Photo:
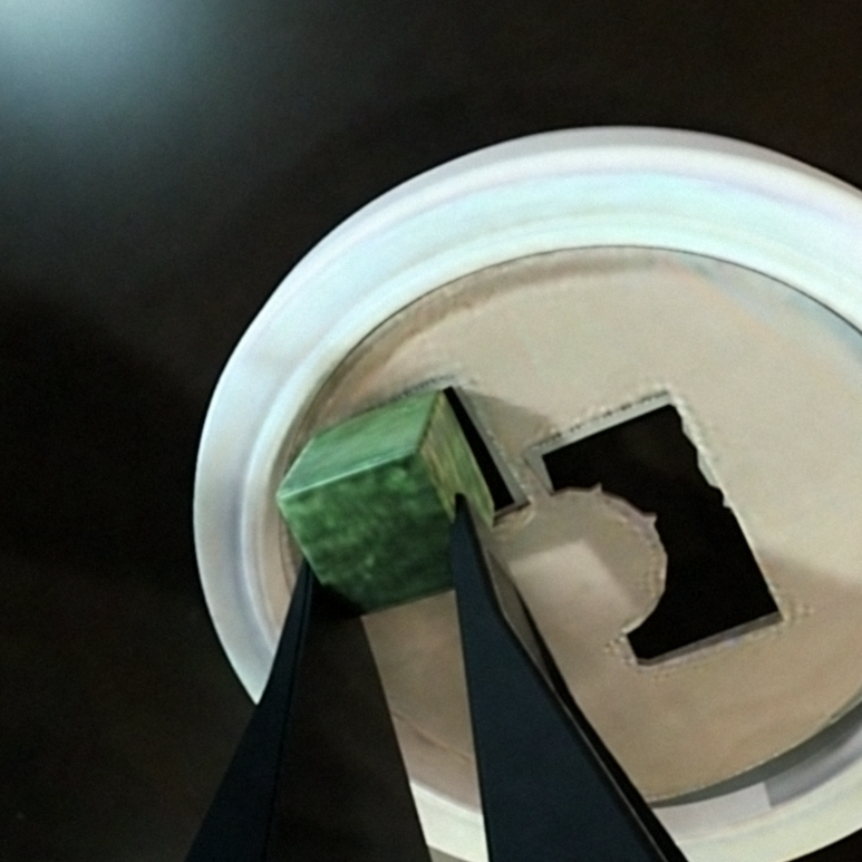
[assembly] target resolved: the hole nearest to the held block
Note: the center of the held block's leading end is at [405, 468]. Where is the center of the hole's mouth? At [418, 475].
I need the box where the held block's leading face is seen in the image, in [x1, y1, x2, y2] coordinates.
[313, 383, 497, 545]

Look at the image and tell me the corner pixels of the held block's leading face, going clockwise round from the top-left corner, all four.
[313, 431], [442, 383], [497, 505], [372, 545]

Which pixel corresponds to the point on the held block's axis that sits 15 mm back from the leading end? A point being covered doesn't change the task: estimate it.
[392, 502]

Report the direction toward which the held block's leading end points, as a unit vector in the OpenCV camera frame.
[0.13, -0.41, 0.90]

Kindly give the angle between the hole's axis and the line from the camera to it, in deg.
28.0

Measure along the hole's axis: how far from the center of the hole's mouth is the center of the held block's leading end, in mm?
3.4 mm

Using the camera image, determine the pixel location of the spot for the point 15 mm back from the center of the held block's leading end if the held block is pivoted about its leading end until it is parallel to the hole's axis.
[392, 501]

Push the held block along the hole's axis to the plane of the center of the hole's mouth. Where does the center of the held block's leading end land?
[408, 461]

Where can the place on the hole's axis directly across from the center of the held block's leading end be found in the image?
[415, 482]

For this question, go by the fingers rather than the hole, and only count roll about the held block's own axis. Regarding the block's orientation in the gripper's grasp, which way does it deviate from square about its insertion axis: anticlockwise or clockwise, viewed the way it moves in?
Clockwise

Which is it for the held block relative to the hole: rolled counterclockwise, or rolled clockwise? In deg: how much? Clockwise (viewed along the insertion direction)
7.1° clockwise

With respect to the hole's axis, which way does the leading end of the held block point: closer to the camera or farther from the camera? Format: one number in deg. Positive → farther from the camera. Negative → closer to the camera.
-0.1

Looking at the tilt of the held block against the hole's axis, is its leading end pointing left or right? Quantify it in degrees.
0.2° left

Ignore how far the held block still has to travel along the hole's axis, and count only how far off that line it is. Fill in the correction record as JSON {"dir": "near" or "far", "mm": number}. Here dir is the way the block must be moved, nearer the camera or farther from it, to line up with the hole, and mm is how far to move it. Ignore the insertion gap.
{"dir": "far", "mm": 2.3}
